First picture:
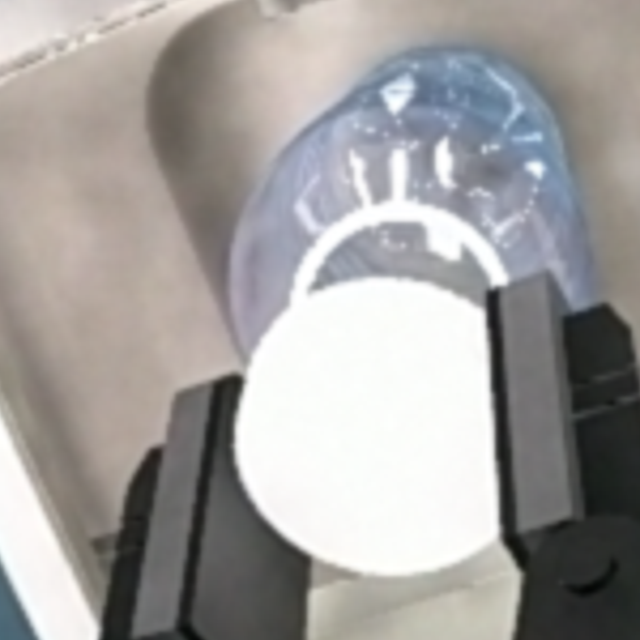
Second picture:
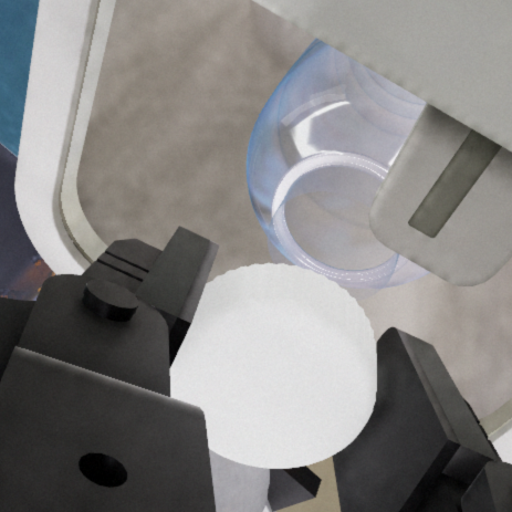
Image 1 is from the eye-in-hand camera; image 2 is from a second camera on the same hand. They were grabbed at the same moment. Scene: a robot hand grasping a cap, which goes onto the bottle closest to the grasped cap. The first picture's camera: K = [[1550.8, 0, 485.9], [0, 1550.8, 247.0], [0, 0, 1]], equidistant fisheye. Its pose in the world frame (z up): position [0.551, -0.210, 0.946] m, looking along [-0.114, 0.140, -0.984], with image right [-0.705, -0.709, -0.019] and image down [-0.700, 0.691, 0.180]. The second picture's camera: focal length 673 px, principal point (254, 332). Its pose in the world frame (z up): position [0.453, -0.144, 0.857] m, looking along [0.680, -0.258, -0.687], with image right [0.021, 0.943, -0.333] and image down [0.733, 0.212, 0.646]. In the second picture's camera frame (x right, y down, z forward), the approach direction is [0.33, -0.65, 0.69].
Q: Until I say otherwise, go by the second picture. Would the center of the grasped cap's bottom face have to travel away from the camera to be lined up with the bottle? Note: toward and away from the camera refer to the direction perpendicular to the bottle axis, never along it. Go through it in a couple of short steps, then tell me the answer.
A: The second picture: leading end at (275, 351), bottle at (342, 223)
The first picture: leading end at (390, 404), bottle at (401, 314)
Let g be the gap along the axis, d the offset away from the second picture's camera, and s the offset to the right in the second picture
s ≈ -1.3 mm
In the second picture it looks 22.4 mm out along the axis: 0.58 g + 0.82 d + 0.01 s = 22.4
In the first picture it looks 9.7 mm out along the axis: 0.23 g - 0.68 d + 0.7 s = 9.7
Solving: g = 41.1 mm, d = -1.7 mm
Final answer: Yes
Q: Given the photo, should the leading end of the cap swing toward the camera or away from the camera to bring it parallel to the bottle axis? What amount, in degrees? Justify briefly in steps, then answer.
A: If it were straight, the cap would be seen about 47° from end-on
It's seen about 34° from end-on
Its back end leans 47 - 34 = 13° toward the camera, so its leading end points away from the camera
Final answer: Toward, 13°
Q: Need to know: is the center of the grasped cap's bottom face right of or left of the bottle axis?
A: Left
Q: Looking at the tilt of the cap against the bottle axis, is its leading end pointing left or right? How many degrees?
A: Left, 9°
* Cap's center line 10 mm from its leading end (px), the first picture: (381, 456)
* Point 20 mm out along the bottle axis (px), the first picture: (389, 351)
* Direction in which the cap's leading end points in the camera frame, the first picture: [0.05, -0.45, 0.89]
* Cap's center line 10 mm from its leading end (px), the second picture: (268, 390)
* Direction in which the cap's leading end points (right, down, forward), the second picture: [0.12, -0.53, 0.84]
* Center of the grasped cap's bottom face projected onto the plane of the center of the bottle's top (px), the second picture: (339, 215)
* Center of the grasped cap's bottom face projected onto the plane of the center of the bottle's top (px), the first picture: (415, 319)
